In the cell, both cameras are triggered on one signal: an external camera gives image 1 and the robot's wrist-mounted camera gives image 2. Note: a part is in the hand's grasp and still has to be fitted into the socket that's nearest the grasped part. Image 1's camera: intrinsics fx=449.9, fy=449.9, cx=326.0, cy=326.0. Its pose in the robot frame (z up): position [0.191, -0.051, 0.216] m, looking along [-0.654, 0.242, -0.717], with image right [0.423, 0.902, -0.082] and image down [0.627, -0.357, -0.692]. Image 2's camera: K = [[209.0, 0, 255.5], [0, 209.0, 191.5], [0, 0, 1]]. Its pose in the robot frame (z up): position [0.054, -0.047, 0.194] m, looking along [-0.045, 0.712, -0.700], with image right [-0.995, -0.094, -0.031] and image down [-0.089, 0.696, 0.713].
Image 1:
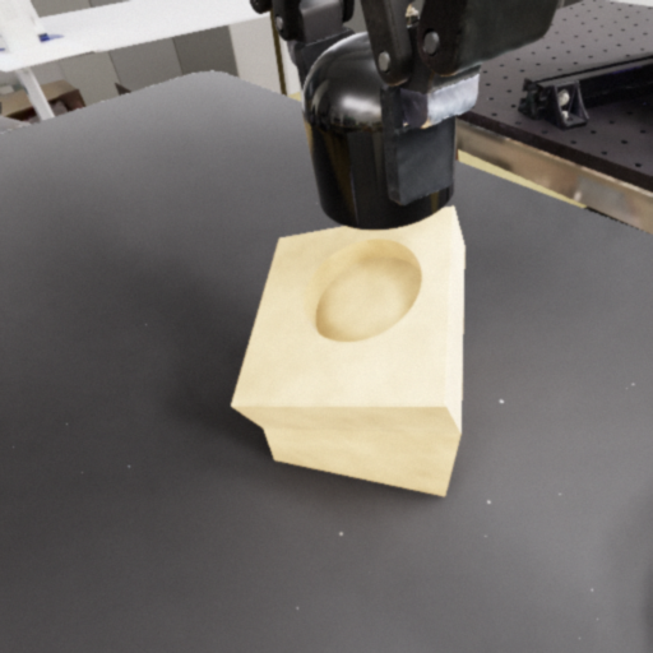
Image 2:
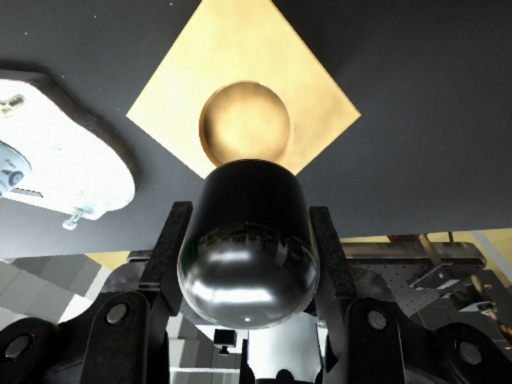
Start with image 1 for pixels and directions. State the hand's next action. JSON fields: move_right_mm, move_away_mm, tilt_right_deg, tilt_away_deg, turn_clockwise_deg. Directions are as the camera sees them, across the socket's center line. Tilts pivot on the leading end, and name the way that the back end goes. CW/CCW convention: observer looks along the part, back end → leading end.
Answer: {"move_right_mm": -27.5, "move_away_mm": -12.4, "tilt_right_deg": -15, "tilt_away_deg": -4, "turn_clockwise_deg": 0}
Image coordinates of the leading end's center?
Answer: (385, 189)
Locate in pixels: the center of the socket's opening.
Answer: (359, 287)
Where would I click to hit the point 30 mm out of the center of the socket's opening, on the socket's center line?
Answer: (332, 242)
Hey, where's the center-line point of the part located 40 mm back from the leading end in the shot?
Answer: (375, 82)
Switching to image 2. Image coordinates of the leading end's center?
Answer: (251, 204)
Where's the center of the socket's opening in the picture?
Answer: (246, 133)
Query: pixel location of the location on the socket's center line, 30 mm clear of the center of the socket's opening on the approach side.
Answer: (243, 144)
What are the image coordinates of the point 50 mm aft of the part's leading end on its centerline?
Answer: (247, 311)
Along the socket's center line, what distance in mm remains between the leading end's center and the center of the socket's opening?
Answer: 30.8 mm
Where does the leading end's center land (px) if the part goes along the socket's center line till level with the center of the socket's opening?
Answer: (252, 181)
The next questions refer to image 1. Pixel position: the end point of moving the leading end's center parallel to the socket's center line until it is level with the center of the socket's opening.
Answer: (406, 240)
